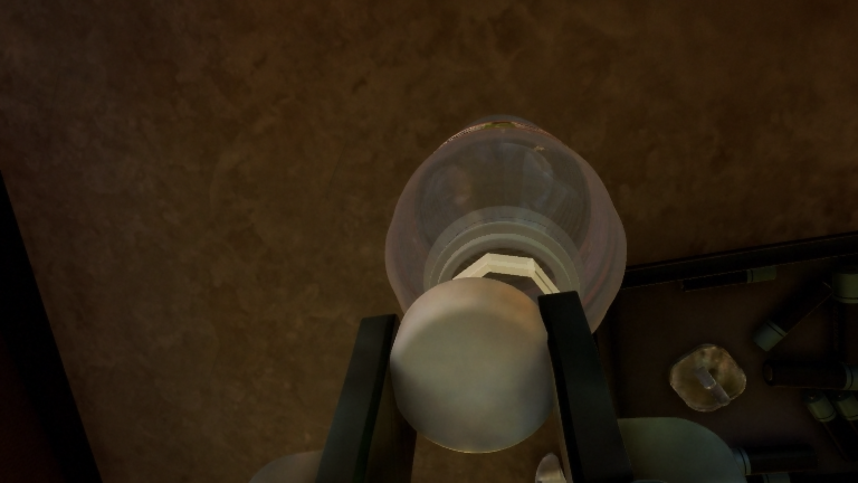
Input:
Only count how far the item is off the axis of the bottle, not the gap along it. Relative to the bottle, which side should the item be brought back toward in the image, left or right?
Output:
Right

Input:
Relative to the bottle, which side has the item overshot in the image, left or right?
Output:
Left

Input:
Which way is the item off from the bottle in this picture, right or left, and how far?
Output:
Left, 5.0 mm

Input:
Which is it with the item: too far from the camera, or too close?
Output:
Too far from the camera, 3.0 mm.

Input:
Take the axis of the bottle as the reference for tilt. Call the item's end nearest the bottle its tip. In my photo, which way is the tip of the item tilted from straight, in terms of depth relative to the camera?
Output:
Away from the camera
